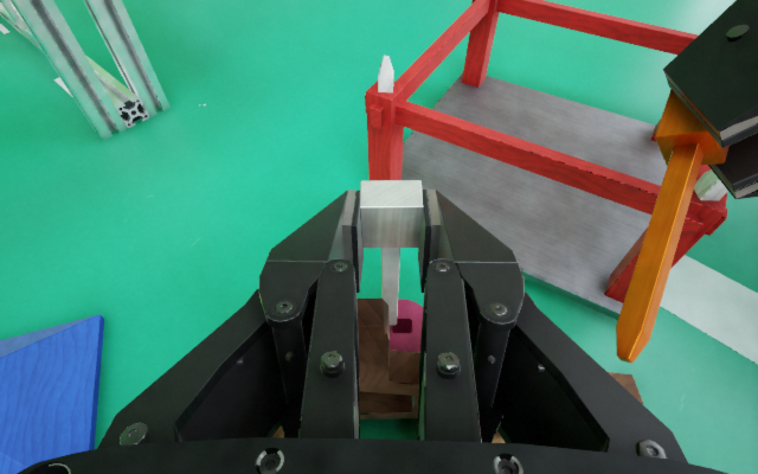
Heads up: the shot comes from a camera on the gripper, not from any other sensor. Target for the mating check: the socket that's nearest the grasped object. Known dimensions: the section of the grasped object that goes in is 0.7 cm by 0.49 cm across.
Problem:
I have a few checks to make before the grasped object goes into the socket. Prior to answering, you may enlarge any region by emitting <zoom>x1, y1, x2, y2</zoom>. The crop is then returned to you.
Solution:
<zoom>330, 250, 450, 370</zoom>
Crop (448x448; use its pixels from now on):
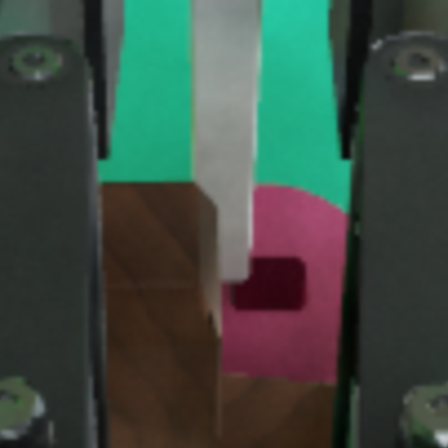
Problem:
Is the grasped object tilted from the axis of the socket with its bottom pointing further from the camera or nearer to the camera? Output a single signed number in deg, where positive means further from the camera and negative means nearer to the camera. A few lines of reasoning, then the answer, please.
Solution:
Bottom at (221, 273)
50 mm back along its center line: (224, 38)
If it were straight, that would be at (227, 49)
The difference has a component of 11.4 px further from the camera
At about 8.1 px/mm, that's 11.4 / 8.1 = 1.4 mm
Its top leans asin(1.4 / 50) = 2° that way, so its bottom points nearer to the camera
Answer: -2
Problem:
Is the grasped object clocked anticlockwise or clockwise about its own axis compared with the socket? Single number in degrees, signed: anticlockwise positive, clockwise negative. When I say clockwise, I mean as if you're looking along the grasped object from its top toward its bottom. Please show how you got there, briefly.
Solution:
Across its bottom, its midline runs from (193, 273) to (248, 272)
Matched to the socket, that would run from (193, 273) to (248, 272)
So it's rolled about 0°
Answer: 0
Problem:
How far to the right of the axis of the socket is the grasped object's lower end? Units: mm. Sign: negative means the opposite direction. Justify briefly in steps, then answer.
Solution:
Bottom at (221, 273), socket at (268, 283)
Gap along the axis ≈ 2.3 mm
Pushed straight in, it lands at (220, 281)
Its miss has a component of 47.6 px to the left
Scale that way ≈ 7.85 px/mm
Offset = 47.6 / 7.85 = 6.1 mm
Answer: -6.1
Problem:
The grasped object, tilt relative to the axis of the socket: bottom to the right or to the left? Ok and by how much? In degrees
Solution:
1° right
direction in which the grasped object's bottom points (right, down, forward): [0.01, 0.64, 0.77]
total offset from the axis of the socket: 6.1 mm
